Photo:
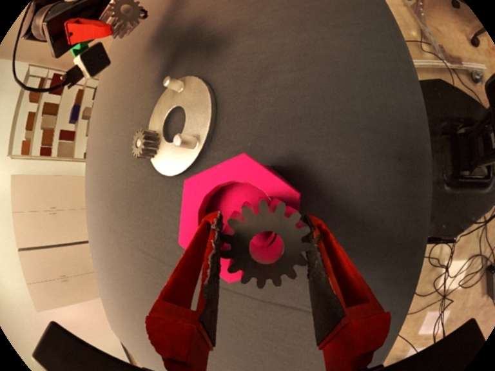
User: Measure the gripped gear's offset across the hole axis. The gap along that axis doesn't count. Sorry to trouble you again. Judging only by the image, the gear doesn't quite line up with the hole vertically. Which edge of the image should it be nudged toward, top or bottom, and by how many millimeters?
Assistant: Top, 7.0 mm

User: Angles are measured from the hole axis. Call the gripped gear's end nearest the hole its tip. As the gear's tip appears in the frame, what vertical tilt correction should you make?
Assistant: Tip tilted down

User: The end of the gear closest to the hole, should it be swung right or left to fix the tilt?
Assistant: It should be swung right.

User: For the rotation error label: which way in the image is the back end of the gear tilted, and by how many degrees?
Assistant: Right, 3°

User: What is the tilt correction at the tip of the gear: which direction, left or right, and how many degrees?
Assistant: Right, 3°

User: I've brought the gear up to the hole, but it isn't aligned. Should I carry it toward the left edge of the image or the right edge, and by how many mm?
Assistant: The left edge, 15.6 mm
